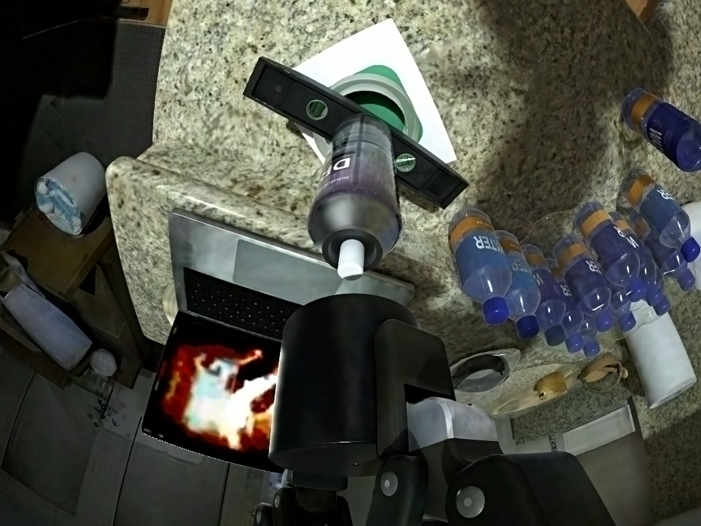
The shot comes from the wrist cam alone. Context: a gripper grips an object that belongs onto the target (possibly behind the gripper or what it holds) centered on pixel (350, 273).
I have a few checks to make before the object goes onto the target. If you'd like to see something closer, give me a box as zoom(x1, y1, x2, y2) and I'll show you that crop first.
zoom(180, 130, 480, 430)
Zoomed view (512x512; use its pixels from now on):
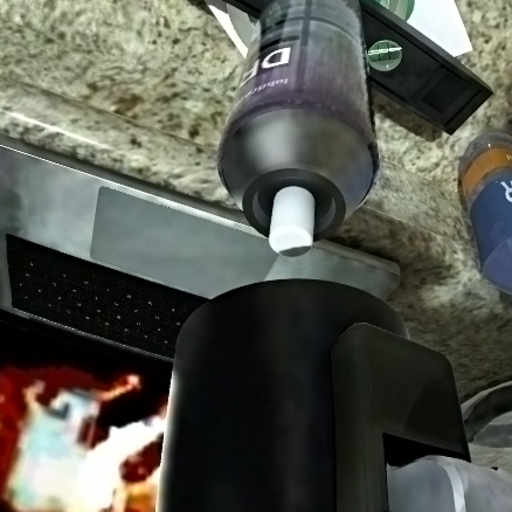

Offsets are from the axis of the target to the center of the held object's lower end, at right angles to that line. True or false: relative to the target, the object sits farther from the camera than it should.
False

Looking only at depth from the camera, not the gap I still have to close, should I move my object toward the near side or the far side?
Toward the far side.

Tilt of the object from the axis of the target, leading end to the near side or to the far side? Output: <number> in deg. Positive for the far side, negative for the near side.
5

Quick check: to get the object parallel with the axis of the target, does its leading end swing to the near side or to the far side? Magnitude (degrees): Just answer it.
Near side, 5 degrees

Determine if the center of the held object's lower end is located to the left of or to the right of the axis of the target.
Right

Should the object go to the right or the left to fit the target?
It should go to the left.

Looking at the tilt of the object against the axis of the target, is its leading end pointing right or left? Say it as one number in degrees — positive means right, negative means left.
-5

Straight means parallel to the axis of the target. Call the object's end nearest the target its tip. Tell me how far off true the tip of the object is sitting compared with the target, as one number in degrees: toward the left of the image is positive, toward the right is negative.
5°
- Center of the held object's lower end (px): (293, 358)
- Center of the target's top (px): (290, 244)
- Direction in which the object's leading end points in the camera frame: [-0.03, -0.65, 0.76]
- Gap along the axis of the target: 36.5 mm
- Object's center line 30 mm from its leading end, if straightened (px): (282, 489)
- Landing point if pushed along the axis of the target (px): (302, 237)
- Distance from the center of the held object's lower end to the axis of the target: 4.5 mm
